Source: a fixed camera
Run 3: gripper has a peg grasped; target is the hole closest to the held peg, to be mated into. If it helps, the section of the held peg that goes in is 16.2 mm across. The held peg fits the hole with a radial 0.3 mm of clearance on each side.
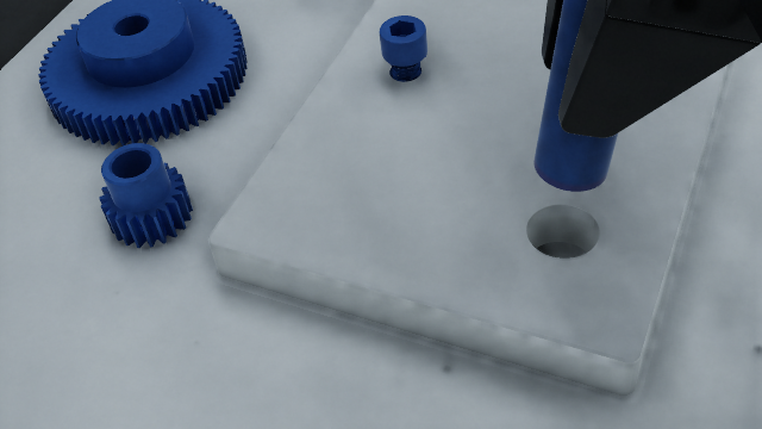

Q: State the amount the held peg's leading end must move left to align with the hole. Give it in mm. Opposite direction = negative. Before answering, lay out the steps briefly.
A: Bottom at [570, 167], hole at [562, 230]
Gap along the axis ≈ 22.3 mm
Pushed straight in, it lands at [564, 235]
Its miss has a component of 2.5 px right
Scale that way ≈ 4.33 px/mm
Offset = 2.5 / 4.33 = 0.6 mm
Answer: +0.6
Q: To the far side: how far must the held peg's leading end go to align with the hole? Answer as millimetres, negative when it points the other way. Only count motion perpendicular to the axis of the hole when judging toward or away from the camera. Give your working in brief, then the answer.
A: Bottom at [570, 167], hole at [562, 230]
Gap along the axis ≈ 22.3 mm
Pushed straight in, it lands at [564, 235]
Its miss has a component of 4.8 px to the near side
Scale that way ≈ 3.17 px/mm
Offset = 4.8 / 3.17 = 1.5 mm
Answer: +1.5
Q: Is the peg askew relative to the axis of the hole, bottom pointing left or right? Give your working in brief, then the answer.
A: Bottom at [570, 167]
10 mm back along its center line: [578, 132]
If it were straight, that would be at [573, 133]
The difference has a component of 4.9 px right
At about 4.85 px/mm, that's 4.9 / 4.85 = 1.0 mm
Its top leans asin(1.0 / 10) = 6° that way, so its bottom points left
Answer: left
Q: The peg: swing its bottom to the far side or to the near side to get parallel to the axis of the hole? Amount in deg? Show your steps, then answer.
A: Bottom at [570, 167]
10 mm back along its center line: [578, 132]
If it were straight, that would be at [573, 133]
The difference has a component of 1.4 px to the far side
At about 3.23 px/mm, that's 1.4 / 3.23 = 0.4 mm
Its top leans asin(0.4 / 10) = 2° that way, so its bottom points to the near side
Answer: far side, 2°
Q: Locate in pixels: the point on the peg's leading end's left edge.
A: [533, 162]
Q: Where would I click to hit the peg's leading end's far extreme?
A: [572, 143]
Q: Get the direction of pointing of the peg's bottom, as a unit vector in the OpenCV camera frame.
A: [-0.02, 0.70, 0.72]
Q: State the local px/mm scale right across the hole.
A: 4.3
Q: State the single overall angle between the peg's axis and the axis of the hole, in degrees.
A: 6°
